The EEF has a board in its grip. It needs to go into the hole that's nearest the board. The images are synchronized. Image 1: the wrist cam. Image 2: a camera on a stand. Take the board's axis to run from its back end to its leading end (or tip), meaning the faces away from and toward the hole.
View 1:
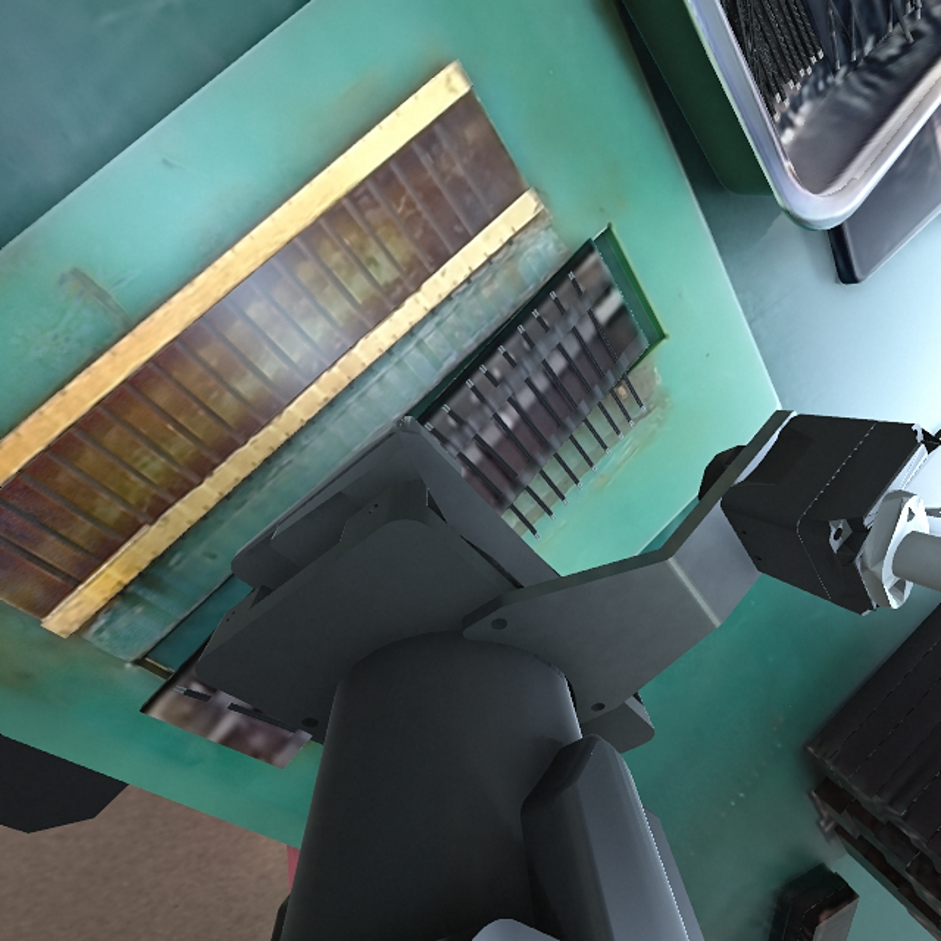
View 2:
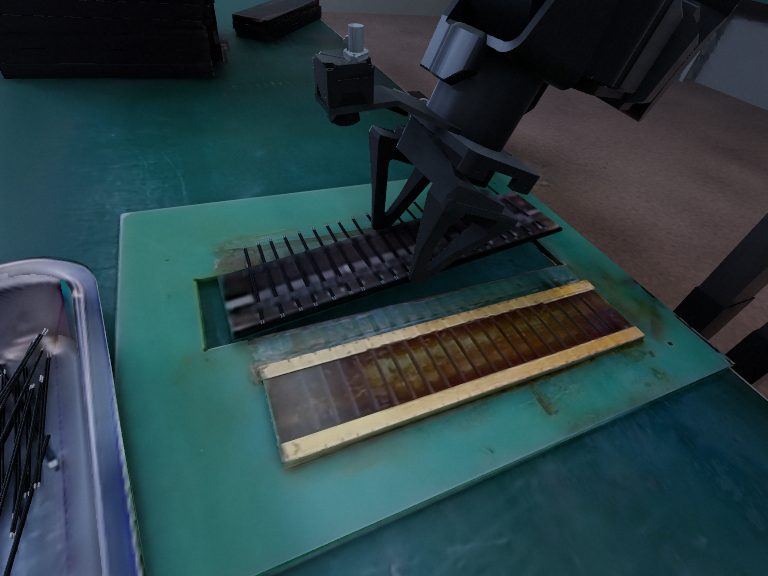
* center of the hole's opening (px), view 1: (432, 480)
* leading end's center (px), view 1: (440, 491)
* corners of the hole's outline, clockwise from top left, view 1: (134, 663), (608, 224), (666, 337), (261, 730)
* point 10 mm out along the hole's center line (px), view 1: (437, 486)
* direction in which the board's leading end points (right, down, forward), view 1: [-0.43, -0.20, 0.88]
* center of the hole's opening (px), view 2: (396, 270)
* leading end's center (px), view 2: (400, 253)
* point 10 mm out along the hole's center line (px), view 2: (397, 261)
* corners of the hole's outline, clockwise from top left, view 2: (195, 279), (516, 220), (562, 263), (205, 350)
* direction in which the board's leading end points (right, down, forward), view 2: [0.01, 0.71, 0.71]
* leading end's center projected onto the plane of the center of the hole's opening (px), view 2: (397, 271)
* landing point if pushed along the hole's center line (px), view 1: (430, 480)
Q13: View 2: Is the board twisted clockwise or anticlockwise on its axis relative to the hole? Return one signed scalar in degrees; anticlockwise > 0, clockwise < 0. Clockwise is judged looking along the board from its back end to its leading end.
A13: 2
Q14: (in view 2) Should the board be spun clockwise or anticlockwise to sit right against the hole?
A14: clockwise
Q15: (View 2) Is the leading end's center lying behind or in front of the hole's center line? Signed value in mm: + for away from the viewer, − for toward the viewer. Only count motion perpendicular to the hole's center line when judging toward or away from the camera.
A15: -0.3
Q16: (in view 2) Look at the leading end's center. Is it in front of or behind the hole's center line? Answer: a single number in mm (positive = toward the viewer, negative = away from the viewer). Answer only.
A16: 0.3
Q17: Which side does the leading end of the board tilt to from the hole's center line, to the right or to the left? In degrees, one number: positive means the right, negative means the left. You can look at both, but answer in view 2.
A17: 7
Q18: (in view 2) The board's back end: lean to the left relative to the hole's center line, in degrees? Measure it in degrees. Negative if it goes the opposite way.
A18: 7
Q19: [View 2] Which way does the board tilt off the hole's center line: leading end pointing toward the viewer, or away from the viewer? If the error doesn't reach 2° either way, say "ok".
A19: ok
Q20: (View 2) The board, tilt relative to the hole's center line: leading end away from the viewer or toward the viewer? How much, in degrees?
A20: away, 1°
